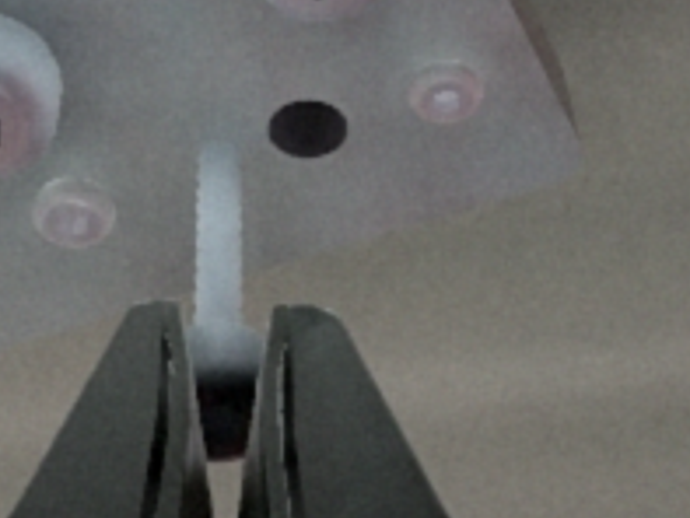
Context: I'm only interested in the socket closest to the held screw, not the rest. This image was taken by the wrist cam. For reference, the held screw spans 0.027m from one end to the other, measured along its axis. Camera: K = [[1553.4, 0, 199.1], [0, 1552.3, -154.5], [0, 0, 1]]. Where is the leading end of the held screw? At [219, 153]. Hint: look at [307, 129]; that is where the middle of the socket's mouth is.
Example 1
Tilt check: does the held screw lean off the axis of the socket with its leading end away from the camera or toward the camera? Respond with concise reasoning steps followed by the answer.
If it were straight, the held screw would be seen about 45° from end-on
It's seen about 37° from end-on
Its rear end leans 45 - 37 = 8° toward the camera, so its leading end points away from the camera
Answer: away
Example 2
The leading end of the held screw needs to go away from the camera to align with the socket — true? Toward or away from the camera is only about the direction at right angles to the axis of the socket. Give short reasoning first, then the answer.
Leading end at [219, 153], socket at [307, 129]
Gap along the axis ≈ 0.4 mm
Pushed straight in, it lands at [219, 149]
Its miss has a component of 20.3 px away from the camera
Scale that way ≈ 9.3 px/mm
Offset = 20.3 / 9.3 = 2.2 mm
Answer: no
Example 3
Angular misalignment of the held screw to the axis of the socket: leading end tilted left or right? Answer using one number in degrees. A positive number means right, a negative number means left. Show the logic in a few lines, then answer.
Leading end at [219, 153]
20 mm back along its center line: [218, 338]
If it were straight, that would be at [214, 369]
The difference has a component of 5.1 px right
At about 15.01 px/mm, that's 5.1 / 15.01 = 0.3 mm
Its rear end leans asin(0.3 / 20) = 1° that way, so its leading end points left
Answer: -1
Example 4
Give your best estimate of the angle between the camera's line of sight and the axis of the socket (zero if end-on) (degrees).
45°
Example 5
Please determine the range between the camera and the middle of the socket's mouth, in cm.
12.2 cm
